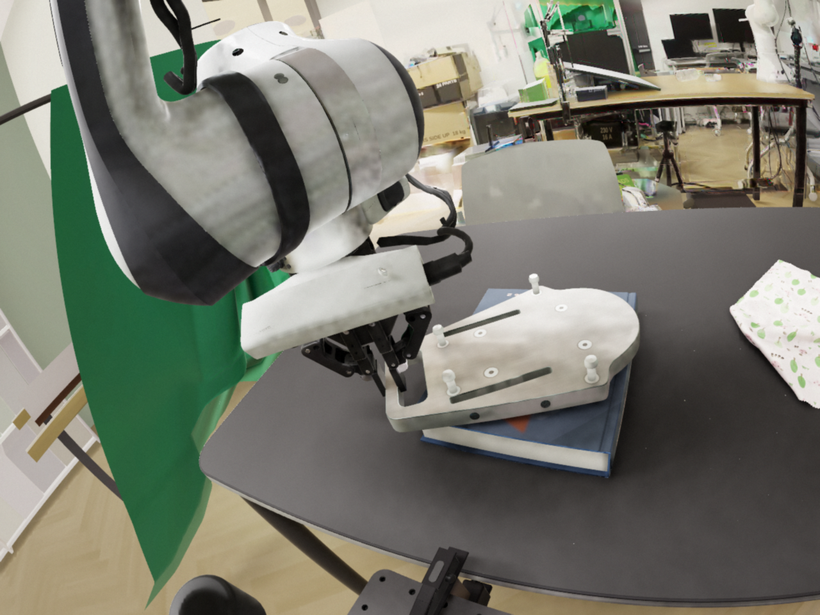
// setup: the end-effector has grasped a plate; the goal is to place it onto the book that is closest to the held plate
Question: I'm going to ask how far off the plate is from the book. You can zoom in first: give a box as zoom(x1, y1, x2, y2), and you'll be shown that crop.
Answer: zoom(340, 185, 770, 615)
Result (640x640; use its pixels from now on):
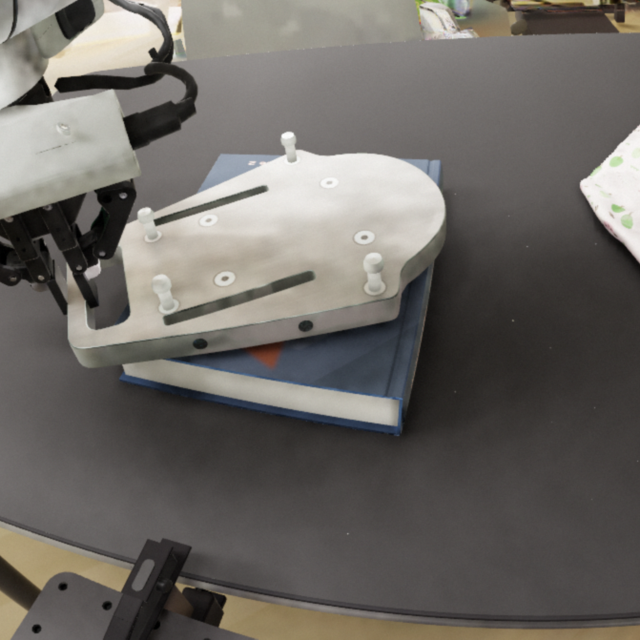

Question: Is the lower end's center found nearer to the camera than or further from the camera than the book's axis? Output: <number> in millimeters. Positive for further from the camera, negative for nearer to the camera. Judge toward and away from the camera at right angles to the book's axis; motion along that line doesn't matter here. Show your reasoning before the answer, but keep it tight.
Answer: Lower end at x=261, y=259, book at x=277, y=244
Gap along the axis ≈ 3.6 mm
Pushed straight on, it lands at x=261, y=263
Its miss has a component of 14.9 px nearer to the camera
Scale that way ≈ 0.9 px/mm
Offset = 14.9 / 0.9 = 16.6 mm
Answer: -16.6

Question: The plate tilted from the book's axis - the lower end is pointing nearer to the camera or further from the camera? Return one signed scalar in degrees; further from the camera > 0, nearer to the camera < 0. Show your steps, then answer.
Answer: If it were straight, the plate would be seen about 48° from end-on
It's seen about 49° from end-on
Its back end leans 49 - 48 = 1° further from the camera, so its lower end points nearer to the camera
Answer: -1

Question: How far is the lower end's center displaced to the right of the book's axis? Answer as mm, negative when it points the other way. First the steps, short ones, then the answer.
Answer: Lower end at x=261, y=259, book at x=277, y=244
Gap along the axis ≈ 3.6 mm
Pushed straight on, it lands at x=261, y=263
Its miss has a component of 19.1 px to the left
Scale that way ≈ 1.35 px/mm
Offset = 19.1 / 1.35 = 14.1 mm
Answer: -14.1
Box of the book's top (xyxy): [100, 153, 415, 392]
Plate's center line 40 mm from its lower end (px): x=251, y=216
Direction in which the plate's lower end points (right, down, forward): [0.31, 0.81, 0.49]
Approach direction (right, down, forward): [0.31, 0.81, 0.50]
